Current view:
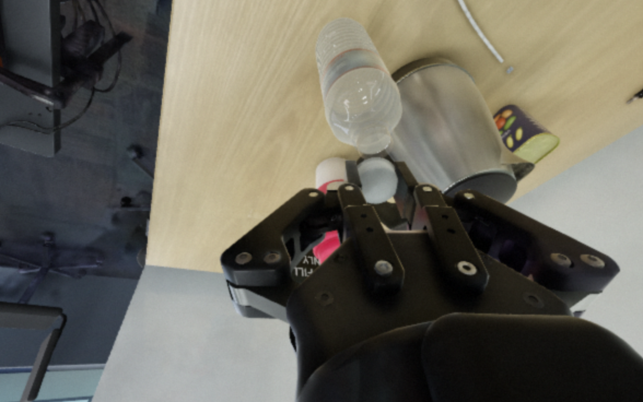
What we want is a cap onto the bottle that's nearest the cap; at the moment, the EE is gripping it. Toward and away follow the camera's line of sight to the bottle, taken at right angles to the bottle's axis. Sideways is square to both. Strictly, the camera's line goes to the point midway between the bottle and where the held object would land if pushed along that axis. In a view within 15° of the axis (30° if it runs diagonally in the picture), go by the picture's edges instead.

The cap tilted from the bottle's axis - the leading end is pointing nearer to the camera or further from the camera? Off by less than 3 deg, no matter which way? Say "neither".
further

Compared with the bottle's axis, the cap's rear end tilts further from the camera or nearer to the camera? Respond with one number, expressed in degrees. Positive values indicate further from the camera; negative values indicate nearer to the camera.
-18.8

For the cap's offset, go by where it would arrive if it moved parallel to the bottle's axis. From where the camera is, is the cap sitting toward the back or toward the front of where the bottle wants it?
back

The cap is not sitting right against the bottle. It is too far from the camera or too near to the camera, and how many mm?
Too far from the camera, by 1.9 mm.
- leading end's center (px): (374, 177)
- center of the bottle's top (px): (373, 141)
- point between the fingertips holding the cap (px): (373, 173)
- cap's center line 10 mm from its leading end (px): (376, 185)
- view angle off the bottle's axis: 41.3 deg
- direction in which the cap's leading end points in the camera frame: [0.01, -0.54, 0.84]
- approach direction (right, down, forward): [-0.10, -0.76, 0.64]
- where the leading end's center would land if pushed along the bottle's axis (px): (365, 146)
